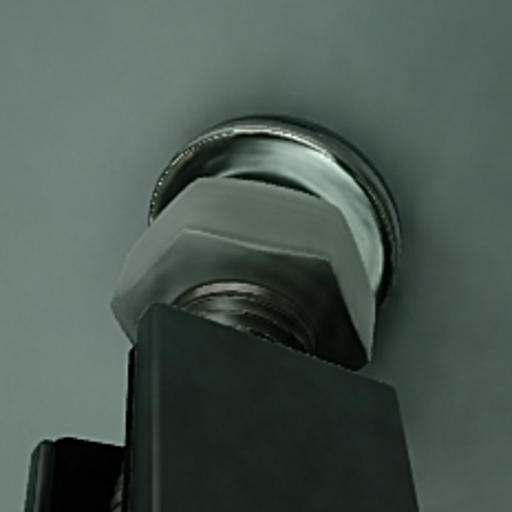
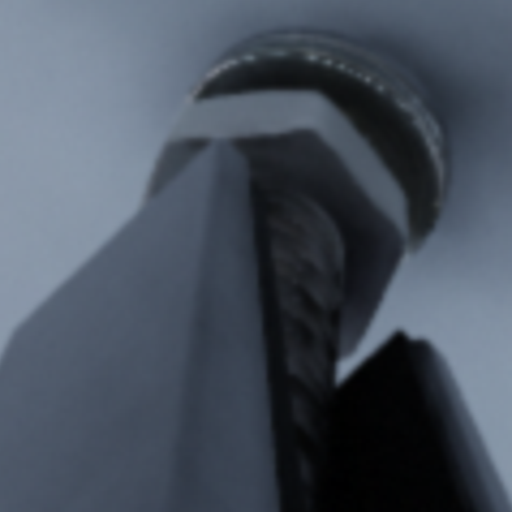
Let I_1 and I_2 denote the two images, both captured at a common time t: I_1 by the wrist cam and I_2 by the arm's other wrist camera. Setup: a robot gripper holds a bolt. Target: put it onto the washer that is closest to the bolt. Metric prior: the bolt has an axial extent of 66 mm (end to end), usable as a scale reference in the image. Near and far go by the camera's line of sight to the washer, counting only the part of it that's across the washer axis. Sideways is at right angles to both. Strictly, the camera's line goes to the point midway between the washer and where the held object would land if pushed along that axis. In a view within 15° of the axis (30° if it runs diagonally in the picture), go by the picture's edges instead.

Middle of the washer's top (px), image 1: [265, 253]
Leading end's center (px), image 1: [253, 273]
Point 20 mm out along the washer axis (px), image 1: [220, 335]
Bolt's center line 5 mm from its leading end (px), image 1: [247, 299]
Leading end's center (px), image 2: [269, 201]
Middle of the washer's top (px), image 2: [302, 172]
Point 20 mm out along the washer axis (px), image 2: [261, 271]
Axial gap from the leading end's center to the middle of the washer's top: 8.8 mm
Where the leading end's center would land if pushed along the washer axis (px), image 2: [287, 162]
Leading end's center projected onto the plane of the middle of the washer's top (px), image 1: [271, 240]
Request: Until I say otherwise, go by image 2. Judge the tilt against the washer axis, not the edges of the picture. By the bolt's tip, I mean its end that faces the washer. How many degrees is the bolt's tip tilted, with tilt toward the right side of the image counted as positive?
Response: -6°
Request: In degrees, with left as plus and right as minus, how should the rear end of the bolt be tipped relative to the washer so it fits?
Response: +6°
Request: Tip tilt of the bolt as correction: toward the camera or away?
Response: As correction, the tip should be tilted 10° toward the camera.
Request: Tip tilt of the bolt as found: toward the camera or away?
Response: As found, the tip is tilted 10° away from the camera.
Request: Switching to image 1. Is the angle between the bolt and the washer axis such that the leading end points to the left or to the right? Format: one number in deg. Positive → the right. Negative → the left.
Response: -11
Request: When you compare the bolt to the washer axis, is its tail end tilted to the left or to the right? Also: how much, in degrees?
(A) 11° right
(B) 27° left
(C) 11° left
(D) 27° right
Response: A
